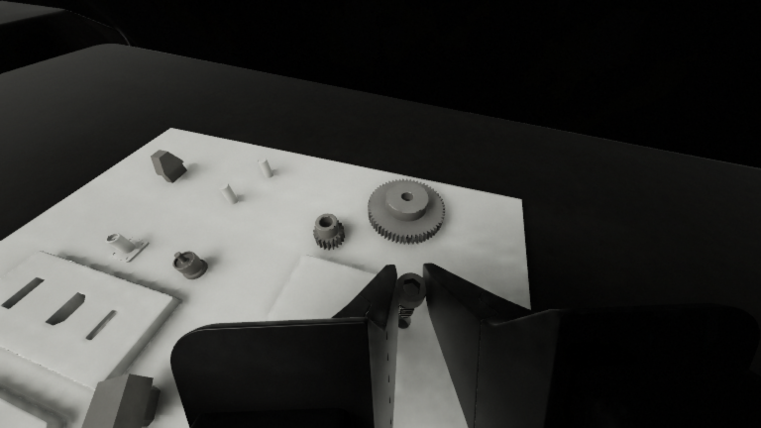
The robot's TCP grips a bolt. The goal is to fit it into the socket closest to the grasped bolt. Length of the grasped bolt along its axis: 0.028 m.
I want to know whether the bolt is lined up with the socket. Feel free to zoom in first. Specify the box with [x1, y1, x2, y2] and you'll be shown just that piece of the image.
[350, 250, 450, 350]
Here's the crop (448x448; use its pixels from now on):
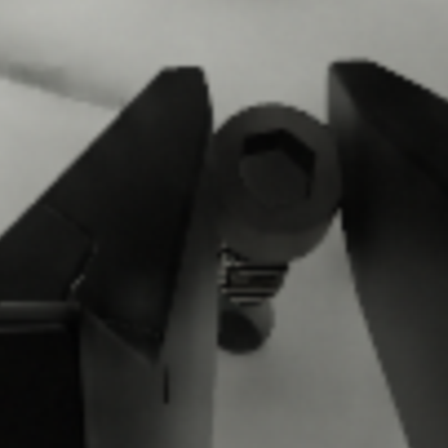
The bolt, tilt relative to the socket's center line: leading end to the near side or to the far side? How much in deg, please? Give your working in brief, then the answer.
If it were straight, the bolt would be seen about 19° from end-on
It's seen about 19° from end-on
Its back end leans 19 - 19 = 0°
So: 0°
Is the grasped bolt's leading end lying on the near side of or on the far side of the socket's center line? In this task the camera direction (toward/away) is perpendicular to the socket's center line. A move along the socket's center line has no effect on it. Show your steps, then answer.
Leading end at (248,267), socket at (238,314)
Gap along the axis ≈ 22.4 mm
Pushed straight in, it lands at (233,326)
Its miss has a component of 12.4 px to the near side
Scale that way ≈ 8.09 px/mm
Offset = 12.4 / 8.09 = 1.5 mm
So: near side
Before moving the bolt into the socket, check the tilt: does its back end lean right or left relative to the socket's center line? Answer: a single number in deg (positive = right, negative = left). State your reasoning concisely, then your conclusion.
Leading end at (248,267)
20 mm back along its center line: (267,199)
If it were straight, that would be at (266,198)
The difference has a component of 1.7 px right
At about 10.5 px/mm, that's 1.7 / 10.5 = 0.2 mm
Its back end leans asin(0.2 / 20) = 1° that way, so its leading end points left
So: +1
